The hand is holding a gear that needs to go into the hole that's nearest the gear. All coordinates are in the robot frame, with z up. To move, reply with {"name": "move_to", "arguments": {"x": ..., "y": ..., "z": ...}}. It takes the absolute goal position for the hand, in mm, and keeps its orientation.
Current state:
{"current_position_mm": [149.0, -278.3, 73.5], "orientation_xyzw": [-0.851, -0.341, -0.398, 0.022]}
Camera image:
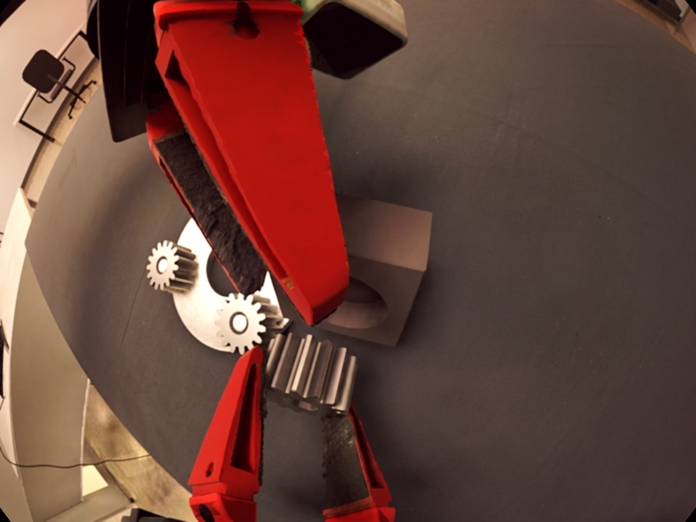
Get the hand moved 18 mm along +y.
{"name": "move_to", "arguments": {"x": 149.0, "y": -260.3, "z": 73.5}}
